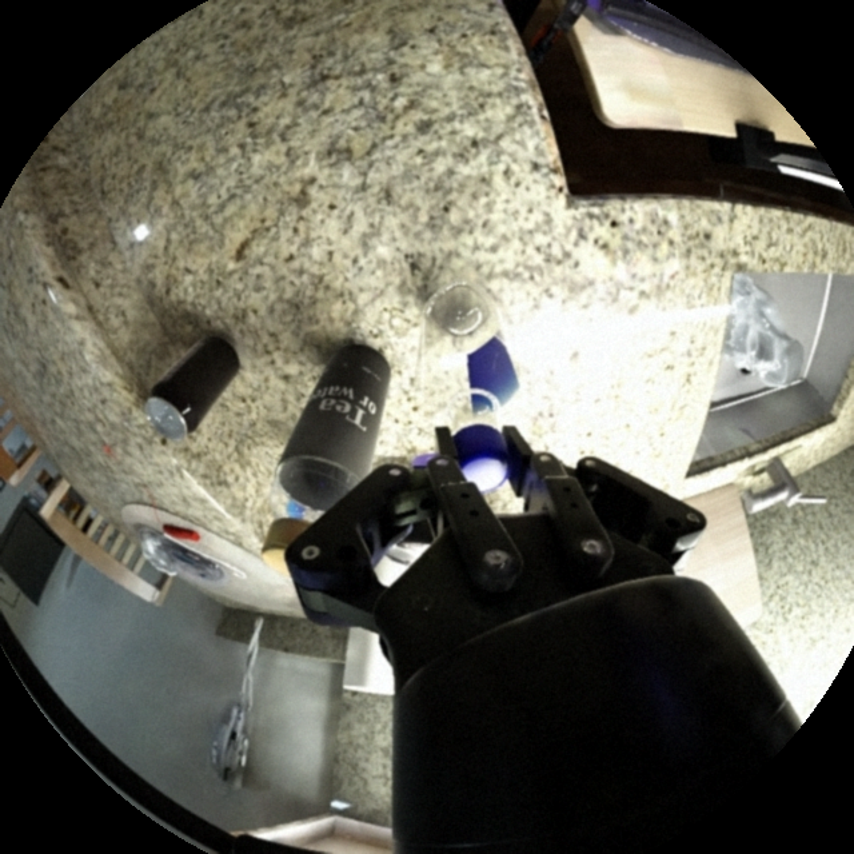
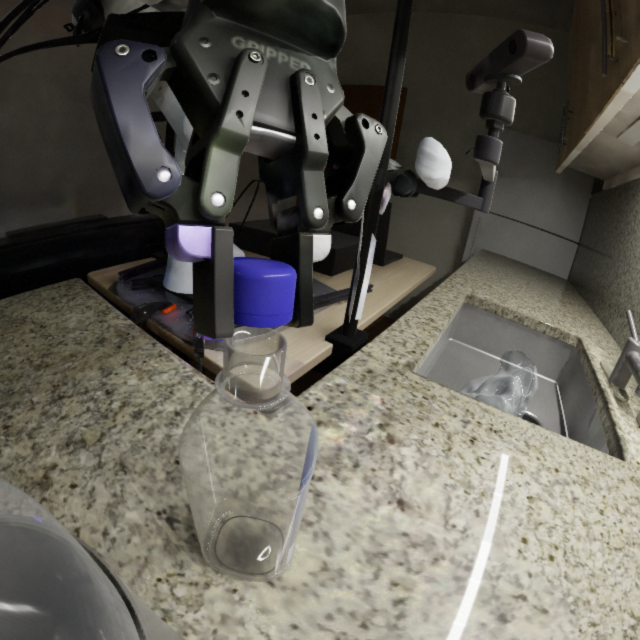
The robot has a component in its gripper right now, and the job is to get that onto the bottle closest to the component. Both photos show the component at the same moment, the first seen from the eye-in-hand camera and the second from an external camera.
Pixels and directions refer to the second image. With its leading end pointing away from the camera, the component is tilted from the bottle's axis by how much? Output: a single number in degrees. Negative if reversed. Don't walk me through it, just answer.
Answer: -7
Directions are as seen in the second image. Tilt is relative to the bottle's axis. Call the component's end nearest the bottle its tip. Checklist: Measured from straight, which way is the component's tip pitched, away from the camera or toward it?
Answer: The tip is pitched 7° toward the camera.
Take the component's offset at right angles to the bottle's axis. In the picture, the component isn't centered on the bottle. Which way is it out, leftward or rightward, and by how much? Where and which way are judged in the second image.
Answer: Leftward, 2 mm
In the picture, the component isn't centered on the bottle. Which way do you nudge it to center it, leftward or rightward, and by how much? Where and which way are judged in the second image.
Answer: Rightward, 2 mm
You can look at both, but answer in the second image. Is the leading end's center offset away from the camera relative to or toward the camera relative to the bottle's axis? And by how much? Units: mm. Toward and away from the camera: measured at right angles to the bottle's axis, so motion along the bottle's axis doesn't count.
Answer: away, 2 mm
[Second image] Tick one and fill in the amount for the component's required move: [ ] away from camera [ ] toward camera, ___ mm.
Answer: Toward camera, 2 mm
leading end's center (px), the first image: (476, 447)
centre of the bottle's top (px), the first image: (475, 436)
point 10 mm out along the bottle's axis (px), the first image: (476, 449)
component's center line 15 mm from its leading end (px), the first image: (481, 467)
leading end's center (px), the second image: (253, 313)
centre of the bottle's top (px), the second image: (255, 340)
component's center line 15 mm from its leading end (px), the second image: (257, 275)
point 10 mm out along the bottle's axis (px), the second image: (257, 317)
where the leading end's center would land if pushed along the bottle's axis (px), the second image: (251, 338)
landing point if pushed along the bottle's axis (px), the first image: (474, 433)
